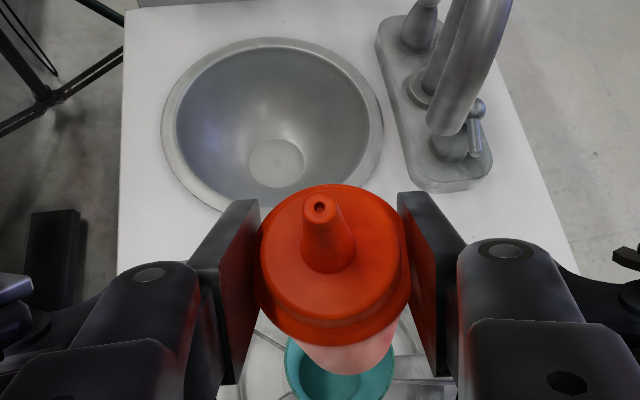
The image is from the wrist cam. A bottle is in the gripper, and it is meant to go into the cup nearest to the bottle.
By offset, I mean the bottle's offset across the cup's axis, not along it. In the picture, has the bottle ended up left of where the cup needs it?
Yes
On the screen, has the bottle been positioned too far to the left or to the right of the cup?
It has been positioned too far to the left.
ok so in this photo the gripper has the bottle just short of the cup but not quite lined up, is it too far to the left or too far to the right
too far to the left
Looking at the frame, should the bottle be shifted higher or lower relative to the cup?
Lower
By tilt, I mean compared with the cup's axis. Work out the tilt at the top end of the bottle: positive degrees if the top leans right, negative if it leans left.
-8°
